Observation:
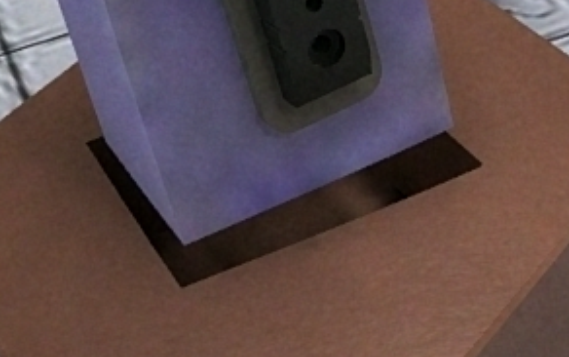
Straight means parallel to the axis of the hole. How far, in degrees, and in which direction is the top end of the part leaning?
4.4° to the left

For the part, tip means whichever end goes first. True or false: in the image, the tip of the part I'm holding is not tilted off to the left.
True

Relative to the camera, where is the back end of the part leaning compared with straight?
Away from the camera
